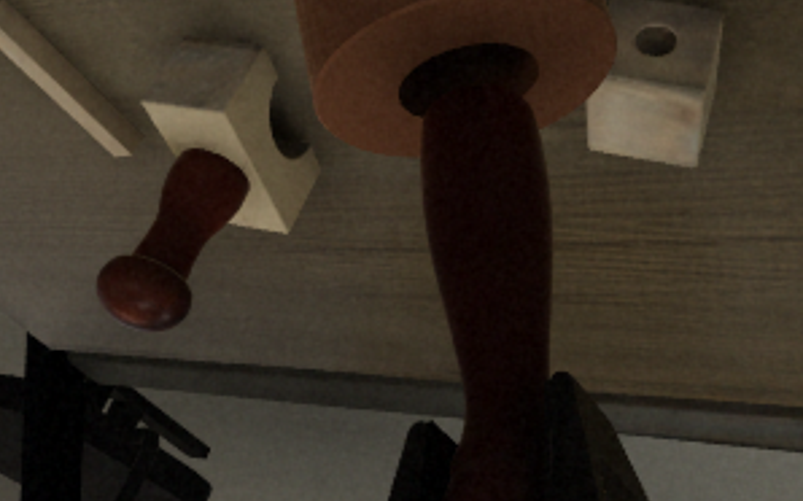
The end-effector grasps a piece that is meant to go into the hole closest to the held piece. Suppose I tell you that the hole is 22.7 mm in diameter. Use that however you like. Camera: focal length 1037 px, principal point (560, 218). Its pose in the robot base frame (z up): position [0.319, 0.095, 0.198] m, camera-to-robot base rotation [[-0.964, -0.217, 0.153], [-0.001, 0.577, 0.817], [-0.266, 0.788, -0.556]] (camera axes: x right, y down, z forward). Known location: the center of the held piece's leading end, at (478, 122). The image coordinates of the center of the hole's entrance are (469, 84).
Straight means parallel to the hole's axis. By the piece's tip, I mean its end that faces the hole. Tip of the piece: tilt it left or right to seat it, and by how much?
Left by 6°
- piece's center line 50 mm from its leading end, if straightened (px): (557, 433)
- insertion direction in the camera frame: [-0.25, -0.90, 0.37]
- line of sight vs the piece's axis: 47 degrees

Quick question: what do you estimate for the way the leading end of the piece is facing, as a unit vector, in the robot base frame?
[0.38, 0.05, -0.93]
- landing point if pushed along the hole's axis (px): (469, 85)
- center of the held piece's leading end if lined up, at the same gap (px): (479, 121)

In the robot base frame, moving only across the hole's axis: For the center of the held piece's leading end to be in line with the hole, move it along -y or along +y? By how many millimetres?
-y, 0.3 mm
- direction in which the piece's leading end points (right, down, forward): [-0.12, -0.78, 0.61]
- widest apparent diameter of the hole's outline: 143 px
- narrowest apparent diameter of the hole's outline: 72 px

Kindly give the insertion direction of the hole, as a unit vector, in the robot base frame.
[0.49, -0.22, -0.84]
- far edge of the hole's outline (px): (478, 117)

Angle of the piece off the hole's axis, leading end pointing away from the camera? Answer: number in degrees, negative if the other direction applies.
16
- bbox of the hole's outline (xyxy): [398, 43, 539, 121]
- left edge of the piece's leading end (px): (422, 131)
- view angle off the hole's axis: 60 degrees
